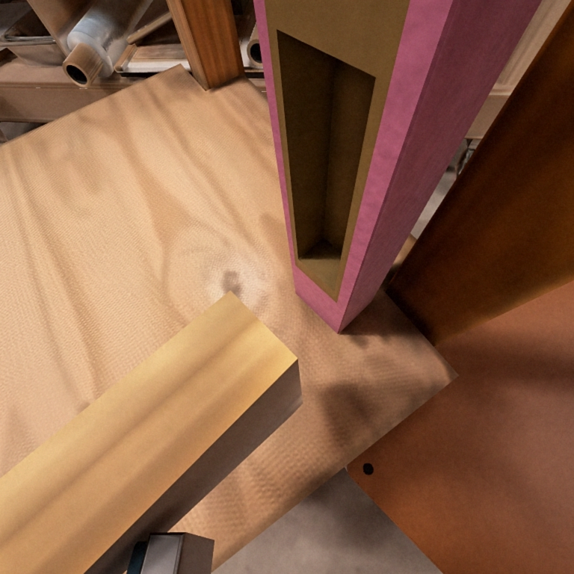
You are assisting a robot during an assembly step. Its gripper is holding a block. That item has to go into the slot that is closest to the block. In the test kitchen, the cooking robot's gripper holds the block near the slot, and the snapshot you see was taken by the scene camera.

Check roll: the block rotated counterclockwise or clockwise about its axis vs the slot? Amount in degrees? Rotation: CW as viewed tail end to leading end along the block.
Counterclockwise, 2 deg
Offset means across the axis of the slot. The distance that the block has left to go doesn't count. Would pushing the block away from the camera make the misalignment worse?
Yes
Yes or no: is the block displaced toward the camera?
No
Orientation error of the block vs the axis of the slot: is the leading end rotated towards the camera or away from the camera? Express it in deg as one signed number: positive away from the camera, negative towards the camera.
4
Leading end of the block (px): (280, 367)
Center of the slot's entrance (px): (317, 214)
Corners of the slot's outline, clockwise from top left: (276, 28), (375, 77), (334, 291), (298, 259)
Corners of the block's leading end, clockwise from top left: (230, 290), (297, 358), (302, 403), (273, 371)
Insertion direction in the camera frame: [0.74, -0.64, 0.22]
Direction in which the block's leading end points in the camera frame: [0.72, -0.63, 0.29]
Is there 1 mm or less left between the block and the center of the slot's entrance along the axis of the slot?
No
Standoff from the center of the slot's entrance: 38 mm
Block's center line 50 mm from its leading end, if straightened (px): (141, 499)
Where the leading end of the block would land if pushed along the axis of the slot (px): (364, 287)
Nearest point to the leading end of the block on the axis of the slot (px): (217, 295)
